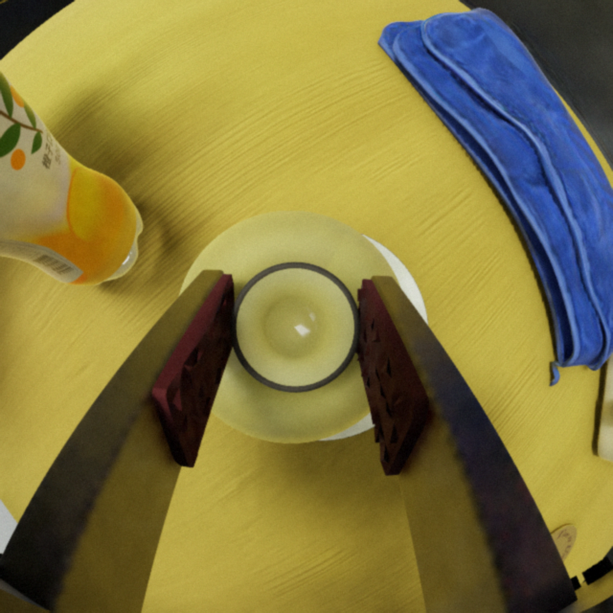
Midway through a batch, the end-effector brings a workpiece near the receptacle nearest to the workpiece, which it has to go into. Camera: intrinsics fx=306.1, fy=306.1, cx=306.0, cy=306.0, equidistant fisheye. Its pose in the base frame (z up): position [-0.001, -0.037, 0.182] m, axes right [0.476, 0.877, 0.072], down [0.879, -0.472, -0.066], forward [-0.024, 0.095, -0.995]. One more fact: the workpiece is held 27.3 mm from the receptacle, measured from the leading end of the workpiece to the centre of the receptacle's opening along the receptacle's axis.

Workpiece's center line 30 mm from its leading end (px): (295, 327)

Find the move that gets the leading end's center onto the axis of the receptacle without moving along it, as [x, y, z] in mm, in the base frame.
[9.5, 11.7, 0.0]

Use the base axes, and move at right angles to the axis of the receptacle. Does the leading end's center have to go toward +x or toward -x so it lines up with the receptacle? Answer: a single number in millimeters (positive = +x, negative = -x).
9.5
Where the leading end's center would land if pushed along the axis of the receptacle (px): (290, 326)
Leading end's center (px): (292, 326)
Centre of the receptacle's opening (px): (327, 333)
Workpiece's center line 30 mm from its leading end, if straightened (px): (295, 326)

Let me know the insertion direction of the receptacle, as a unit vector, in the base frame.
[0.00, 0.00, -1.00]

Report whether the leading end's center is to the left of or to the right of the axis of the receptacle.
Left

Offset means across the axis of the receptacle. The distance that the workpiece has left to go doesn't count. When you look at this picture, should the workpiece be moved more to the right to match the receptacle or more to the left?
right
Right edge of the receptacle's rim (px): (425, 332)
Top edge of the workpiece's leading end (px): (292, 211)
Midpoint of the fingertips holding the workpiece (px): (296, 307)

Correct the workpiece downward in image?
Yes

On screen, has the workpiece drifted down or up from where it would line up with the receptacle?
Up

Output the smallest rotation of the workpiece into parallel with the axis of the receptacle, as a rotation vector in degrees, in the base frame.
[0, 0, 0]
